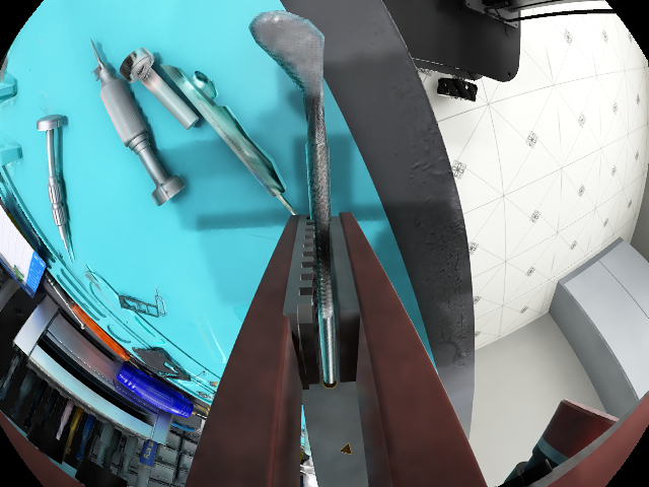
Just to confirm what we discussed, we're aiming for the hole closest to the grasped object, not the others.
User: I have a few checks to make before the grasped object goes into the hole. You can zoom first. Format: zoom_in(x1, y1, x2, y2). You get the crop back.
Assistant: zoom_in(290, 310, 400, 420)
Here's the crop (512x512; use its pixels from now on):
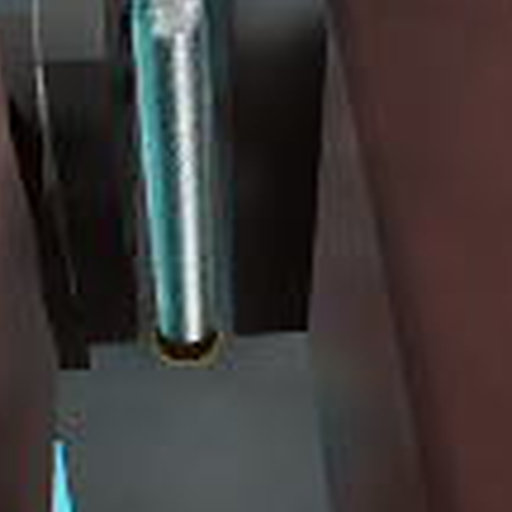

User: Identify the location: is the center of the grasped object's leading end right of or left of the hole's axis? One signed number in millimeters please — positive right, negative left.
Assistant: 0.0

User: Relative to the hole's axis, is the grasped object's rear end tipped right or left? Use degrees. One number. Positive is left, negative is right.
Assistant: 1

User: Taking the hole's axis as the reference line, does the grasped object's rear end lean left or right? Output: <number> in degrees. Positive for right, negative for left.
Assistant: -1

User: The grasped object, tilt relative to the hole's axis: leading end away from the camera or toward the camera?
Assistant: toward

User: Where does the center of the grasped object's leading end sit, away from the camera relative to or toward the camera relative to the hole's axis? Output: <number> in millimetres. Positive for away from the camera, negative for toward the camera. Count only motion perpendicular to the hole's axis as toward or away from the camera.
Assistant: 0.8

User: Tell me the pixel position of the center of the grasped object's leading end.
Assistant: [186, 324]

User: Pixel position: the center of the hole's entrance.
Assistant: [186, 336]

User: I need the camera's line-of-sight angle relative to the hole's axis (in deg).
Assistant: 25

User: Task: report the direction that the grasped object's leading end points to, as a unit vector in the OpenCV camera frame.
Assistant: [0.04, 0.87, 0.49]

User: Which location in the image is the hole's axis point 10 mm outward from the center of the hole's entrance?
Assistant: [186, 292]

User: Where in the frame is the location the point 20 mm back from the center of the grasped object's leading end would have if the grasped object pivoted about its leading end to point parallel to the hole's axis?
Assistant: [185, 226]
